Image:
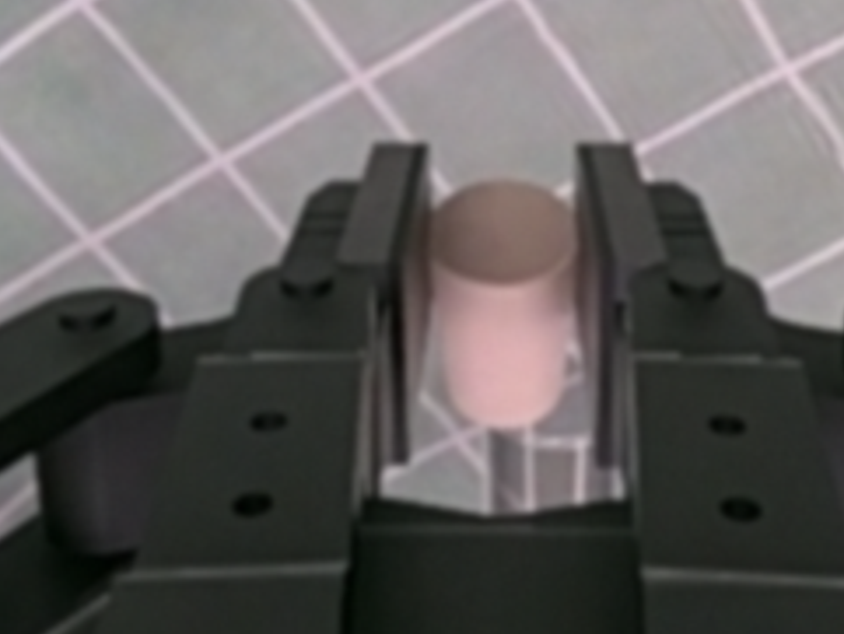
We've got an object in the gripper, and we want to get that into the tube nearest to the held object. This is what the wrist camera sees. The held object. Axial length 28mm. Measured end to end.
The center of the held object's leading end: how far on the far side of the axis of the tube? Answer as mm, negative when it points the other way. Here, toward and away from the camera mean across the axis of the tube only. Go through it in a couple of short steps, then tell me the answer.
Leading end at [504, 383], tube at [554, 389]
Gap along the axis ≈ 1.7 mm
Pushed straight in, it lands at [505, 393]
Its miss has a component of 4.3 px closer to the camera
Scale that way ≈ 5.21 px/mm
Offset = 4.3 / 5.21 = 0.8 mm
=> -0.8

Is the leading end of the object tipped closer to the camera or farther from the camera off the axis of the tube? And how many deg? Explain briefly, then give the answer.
If it were straight, the object would be seen about 48° from end-on
It's seen about 40° from end-on
Its tail end leans 48 - 40 = 8° closer to the camera, so its leading end points farther from the camera
=> Farther, 8°

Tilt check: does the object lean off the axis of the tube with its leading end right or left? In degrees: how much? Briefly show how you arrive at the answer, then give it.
Leading end at [504, 383]
20 mm back along its center line: [503, 275]
If it were straight, that would be at [503, 260]
The difference has a component of 0.5 px right
At about 7.99 px/mm, that's 0.5 / 7.99 = 0.1 mm
Its tail end leans asin(0.1 / 20) = 0° that way
=> 0°
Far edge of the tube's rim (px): [553, 346]
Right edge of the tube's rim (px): [619, 390]
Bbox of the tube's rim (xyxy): [490, 346, 618, 435]
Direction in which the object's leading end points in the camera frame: [0.03, 0.83, 0.56]
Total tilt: 8°
